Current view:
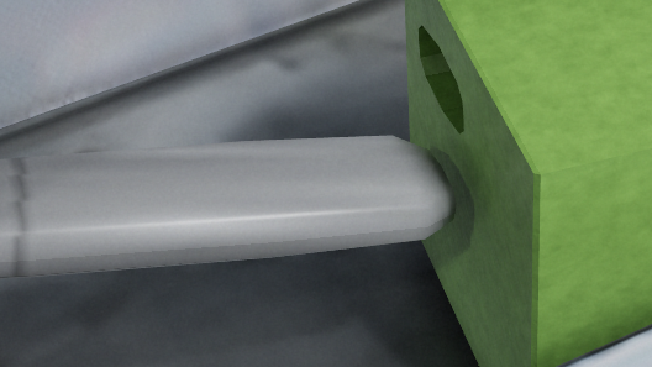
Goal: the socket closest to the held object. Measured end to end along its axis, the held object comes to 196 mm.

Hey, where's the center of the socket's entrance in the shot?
(440, 78)

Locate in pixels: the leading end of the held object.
(445, 184)

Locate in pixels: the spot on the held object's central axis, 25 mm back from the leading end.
(271, 196)

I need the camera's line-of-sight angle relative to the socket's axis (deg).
77

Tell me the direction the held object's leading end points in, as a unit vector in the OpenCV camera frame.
[0.90, -0.04, 0.44]

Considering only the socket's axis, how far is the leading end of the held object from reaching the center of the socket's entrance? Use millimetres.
3 mm

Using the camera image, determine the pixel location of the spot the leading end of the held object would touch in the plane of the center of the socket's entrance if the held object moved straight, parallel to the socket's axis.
(465, 179)

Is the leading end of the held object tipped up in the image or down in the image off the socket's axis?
down

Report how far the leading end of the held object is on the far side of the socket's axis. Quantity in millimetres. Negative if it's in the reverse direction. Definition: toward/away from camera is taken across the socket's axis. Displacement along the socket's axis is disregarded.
-2

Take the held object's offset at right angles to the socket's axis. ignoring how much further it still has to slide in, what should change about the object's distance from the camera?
make it farther

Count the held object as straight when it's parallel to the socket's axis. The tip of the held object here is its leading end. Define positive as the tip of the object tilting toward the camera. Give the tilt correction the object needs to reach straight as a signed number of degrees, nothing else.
8

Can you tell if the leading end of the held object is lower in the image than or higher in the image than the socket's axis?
lower

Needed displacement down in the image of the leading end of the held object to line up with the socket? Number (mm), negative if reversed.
-15

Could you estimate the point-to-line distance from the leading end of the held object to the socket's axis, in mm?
15
